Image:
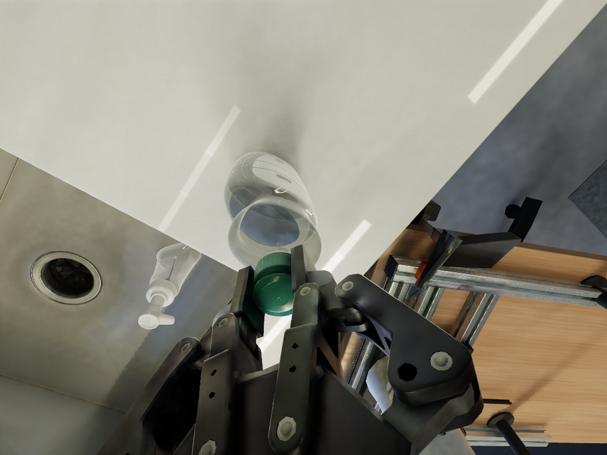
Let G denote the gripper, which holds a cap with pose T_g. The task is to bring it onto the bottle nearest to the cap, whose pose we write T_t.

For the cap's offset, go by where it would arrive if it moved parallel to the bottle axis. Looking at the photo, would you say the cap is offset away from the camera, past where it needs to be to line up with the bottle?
No
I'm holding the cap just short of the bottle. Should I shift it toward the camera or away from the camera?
I should shift it away from the camera.
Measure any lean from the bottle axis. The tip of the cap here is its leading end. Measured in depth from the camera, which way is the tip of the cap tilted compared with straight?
Toward the camera
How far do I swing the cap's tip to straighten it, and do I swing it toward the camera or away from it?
3.3°, away from the camera
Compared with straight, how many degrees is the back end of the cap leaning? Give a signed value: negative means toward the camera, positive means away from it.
+3.3°
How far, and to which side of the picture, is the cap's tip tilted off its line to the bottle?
5.0° to the right
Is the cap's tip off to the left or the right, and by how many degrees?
The right, 5.0°
